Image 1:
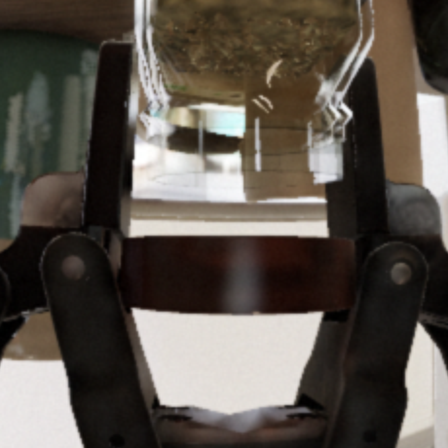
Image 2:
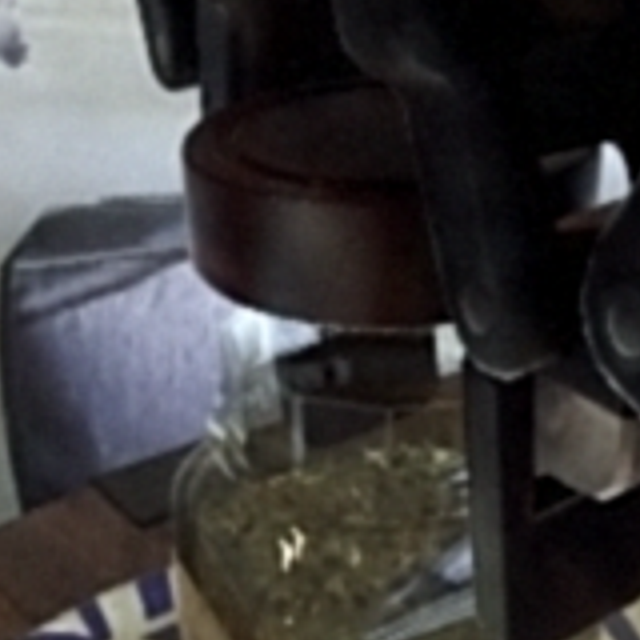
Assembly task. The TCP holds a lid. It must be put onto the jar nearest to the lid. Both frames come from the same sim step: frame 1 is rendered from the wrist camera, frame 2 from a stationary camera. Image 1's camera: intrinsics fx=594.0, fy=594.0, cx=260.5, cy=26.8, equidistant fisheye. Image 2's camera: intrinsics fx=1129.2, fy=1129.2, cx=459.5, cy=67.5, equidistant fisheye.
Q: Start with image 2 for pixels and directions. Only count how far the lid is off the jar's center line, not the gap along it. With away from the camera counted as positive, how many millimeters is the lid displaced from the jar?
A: -2 mm
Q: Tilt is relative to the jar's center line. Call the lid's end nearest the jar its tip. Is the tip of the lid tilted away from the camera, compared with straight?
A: Yes
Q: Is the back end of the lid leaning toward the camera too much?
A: Yes
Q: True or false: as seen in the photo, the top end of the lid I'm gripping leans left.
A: True
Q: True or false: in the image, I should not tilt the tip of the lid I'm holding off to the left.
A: False
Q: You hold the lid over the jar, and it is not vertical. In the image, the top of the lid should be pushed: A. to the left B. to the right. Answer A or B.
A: B
